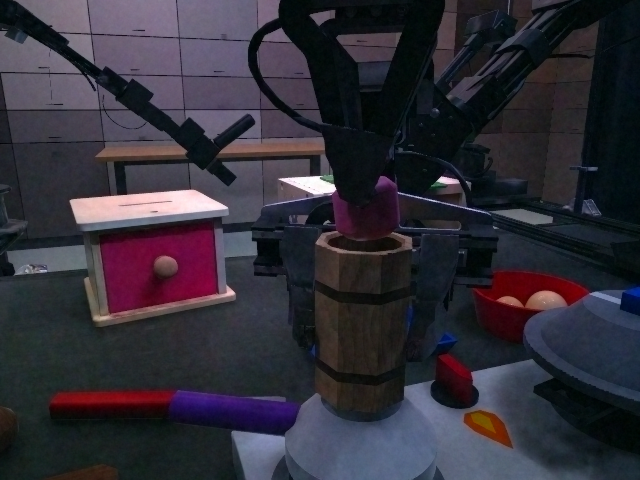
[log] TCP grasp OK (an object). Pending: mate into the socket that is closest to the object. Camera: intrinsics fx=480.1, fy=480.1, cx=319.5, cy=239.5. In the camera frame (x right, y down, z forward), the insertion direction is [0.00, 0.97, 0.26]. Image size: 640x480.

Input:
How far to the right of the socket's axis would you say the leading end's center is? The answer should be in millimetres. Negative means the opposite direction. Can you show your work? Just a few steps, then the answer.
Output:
Leading end at x=369, y=235, socket at x=365, y=240
Gap along the axis ≈ 2.7 mm
Pushed straight in, it lands at x=369, y=241
Its miss has a component of 4.2 px to the right
Scale that way ≈ 2.24 px/mm
Offset = 4.2 / 2.24 = 1.9 mm
Final answer: 1.9

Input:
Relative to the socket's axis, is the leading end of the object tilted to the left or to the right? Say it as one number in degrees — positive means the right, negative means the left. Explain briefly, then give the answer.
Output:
Leading end at x=369, y=235
10 mm back along its center line: x=367, y=213
If it were straight, that would be at x=369, y=213
The difference has a component of 2.8 px to the left
At about 2.28 px/mm, that's 2.8 / 2.28 = 1.2 mm
Its rear end leans asin(1.2 / 10) = 7° that way, so its leading end points to the right
Final answer: 7
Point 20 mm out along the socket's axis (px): x=366, y=196
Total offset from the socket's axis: 2.0 mm
